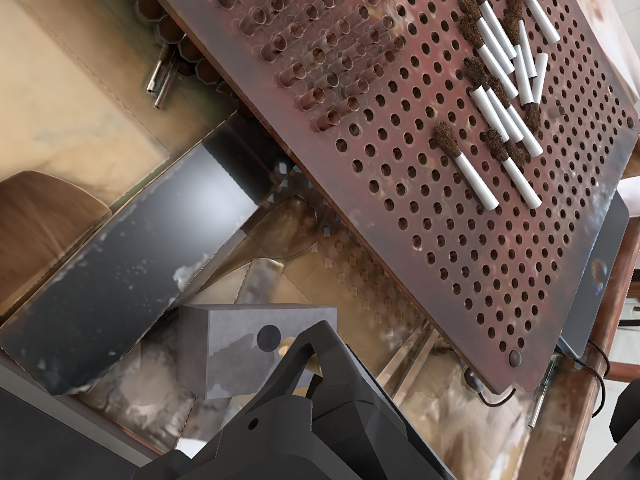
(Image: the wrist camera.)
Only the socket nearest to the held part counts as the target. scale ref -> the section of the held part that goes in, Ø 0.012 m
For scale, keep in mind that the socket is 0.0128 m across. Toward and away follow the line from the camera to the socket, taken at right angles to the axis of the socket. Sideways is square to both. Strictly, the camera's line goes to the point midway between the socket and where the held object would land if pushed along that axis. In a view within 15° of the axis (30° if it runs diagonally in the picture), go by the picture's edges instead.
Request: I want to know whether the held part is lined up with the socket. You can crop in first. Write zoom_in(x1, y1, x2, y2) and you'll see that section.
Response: zoom_in(240, 290, 340, 390)
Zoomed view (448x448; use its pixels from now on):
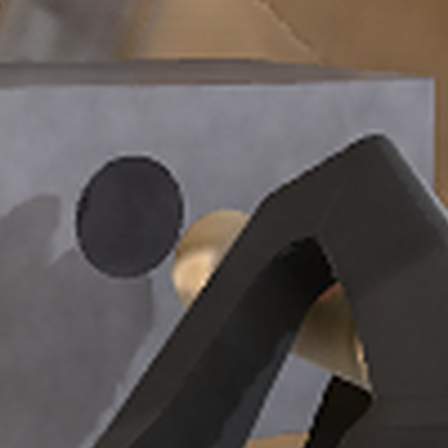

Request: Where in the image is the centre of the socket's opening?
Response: (130, 216)

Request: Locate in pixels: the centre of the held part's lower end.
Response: (218, 264)

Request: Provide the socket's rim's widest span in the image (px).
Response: 124 px

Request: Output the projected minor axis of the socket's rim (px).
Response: 106 px

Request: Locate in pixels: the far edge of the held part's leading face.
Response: (263, 276)

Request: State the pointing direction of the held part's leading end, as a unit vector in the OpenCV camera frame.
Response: [-0.56, 0.05, 0.83]

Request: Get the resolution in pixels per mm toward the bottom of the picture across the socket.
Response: 9.7

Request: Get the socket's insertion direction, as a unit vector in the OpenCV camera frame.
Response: [-0.56, 0.07, 0.83]

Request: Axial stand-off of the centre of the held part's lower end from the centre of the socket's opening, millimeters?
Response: 13.7 mm

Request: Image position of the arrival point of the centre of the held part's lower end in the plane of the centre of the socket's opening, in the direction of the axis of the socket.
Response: (154, 247)

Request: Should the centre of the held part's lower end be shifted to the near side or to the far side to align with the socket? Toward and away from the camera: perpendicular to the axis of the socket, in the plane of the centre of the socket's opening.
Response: near side

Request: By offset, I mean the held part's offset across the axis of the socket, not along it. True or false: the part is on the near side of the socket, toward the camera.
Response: False
